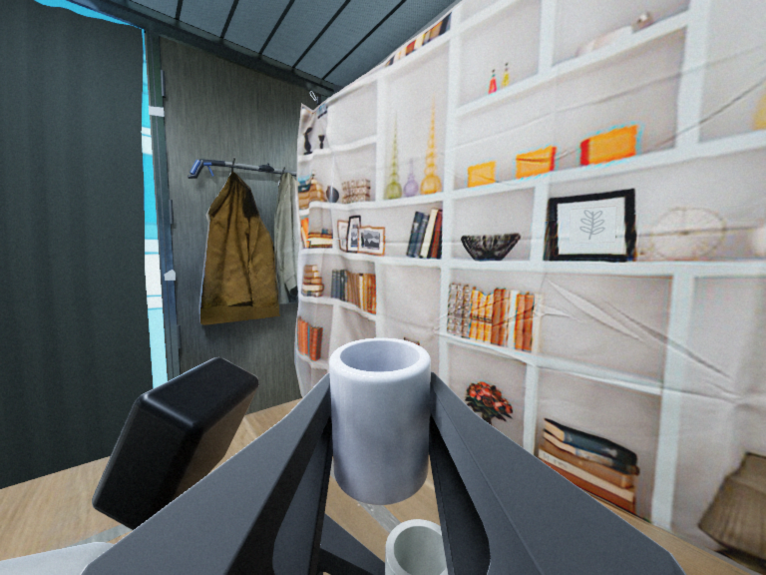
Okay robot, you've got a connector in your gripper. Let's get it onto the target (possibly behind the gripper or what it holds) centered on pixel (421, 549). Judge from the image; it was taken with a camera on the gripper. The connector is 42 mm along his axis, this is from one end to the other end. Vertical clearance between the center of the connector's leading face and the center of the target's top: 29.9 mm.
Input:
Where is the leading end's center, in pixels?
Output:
(381,465)
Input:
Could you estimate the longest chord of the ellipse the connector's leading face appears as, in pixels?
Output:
94 px
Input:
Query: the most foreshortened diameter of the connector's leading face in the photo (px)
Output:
72 px
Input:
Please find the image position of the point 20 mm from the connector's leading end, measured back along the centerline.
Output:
(380,414)
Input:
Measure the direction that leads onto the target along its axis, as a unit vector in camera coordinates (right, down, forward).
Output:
[0.01, 1.00, 0.08]
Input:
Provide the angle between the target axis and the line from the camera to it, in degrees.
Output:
45°
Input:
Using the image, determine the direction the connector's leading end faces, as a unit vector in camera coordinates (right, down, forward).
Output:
[0.01, 0.98, 0.18]
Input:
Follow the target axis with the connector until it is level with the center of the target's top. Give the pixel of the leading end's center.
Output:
(381,543)
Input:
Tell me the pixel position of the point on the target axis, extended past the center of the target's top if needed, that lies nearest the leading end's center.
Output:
(421,469)
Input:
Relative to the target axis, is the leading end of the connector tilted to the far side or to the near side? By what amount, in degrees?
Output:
Far side, 6°
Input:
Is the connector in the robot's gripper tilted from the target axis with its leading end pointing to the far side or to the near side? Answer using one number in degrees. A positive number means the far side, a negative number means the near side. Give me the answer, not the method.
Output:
6
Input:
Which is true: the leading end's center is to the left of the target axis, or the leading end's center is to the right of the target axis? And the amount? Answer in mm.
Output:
Left, 14.3 mm
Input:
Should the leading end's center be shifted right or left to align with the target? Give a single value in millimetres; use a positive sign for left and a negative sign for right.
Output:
-14.3
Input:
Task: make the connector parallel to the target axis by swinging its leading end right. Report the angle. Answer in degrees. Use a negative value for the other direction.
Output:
0
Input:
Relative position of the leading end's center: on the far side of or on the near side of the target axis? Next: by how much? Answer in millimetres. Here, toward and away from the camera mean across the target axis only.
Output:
Far side, 1.3 mm
